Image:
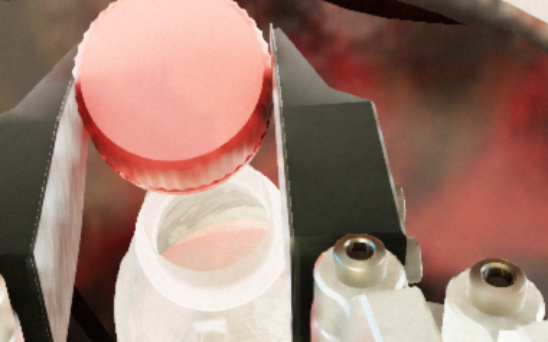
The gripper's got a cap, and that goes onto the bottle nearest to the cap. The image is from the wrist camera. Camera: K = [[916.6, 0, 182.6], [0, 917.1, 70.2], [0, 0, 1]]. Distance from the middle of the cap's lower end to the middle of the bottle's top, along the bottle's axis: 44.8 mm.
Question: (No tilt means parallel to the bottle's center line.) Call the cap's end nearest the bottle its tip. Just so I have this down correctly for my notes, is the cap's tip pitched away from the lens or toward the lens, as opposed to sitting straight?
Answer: Away
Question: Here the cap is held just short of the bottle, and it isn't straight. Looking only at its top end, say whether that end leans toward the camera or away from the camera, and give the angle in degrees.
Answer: Toward the camera, 15°
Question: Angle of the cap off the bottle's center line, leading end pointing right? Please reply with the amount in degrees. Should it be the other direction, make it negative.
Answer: -1
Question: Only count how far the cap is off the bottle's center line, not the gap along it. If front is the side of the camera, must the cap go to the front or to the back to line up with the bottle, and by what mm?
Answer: To the front, 3.8 mm.
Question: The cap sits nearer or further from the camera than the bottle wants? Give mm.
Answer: Further, 3.8 mm.
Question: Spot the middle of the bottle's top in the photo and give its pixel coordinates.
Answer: (212, 230)
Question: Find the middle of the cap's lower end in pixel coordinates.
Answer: (178, 104)
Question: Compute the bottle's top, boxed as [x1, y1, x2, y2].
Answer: [134, 159, 292, 308]
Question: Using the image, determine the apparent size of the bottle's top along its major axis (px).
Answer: 159 px
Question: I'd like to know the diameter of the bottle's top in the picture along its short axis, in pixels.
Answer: 146 px
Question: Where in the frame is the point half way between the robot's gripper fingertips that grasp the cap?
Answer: (176, 46)
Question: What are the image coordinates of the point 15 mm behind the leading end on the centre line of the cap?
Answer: (172, 76)
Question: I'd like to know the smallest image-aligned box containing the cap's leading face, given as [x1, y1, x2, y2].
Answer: [87, 18, 270, 195]
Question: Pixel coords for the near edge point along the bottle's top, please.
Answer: (234, 305)
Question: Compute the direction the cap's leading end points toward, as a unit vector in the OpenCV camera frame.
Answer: [0.06, 0.32, 0.95]
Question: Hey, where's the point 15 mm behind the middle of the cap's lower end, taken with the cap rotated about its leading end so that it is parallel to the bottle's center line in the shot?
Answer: (164, 54)
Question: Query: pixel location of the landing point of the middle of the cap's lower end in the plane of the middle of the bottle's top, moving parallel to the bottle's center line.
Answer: (210, 213)
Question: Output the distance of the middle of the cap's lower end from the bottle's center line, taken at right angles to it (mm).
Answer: 3.8 mm
